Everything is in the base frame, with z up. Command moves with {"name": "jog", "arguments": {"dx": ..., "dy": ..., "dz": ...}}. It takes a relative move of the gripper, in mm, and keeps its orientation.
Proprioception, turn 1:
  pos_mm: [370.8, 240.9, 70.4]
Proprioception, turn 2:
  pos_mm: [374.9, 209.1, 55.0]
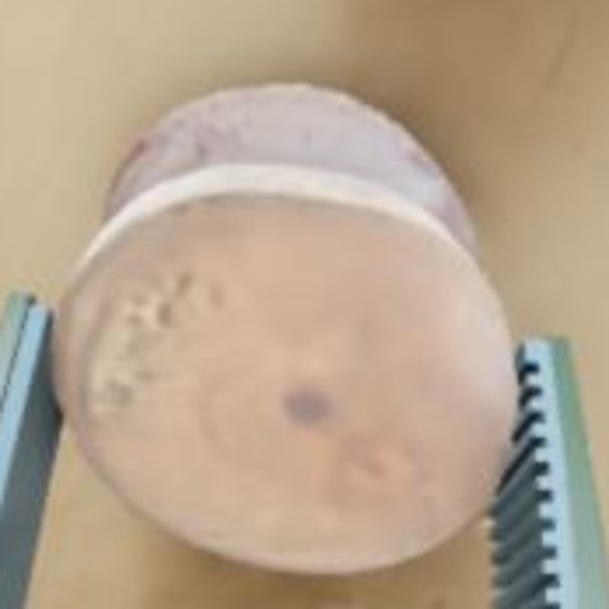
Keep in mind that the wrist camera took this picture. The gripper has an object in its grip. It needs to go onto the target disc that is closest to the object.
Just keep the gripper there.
{"name": "jog", "arguments": {"dx": 0.0, "dy": 0.0, "dz": 0.0}}
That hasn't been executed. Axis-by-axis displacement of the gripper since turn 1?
[4.1, -31.8, -15.4]
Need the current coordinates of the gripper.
[374.9, 209.1, 55.0]
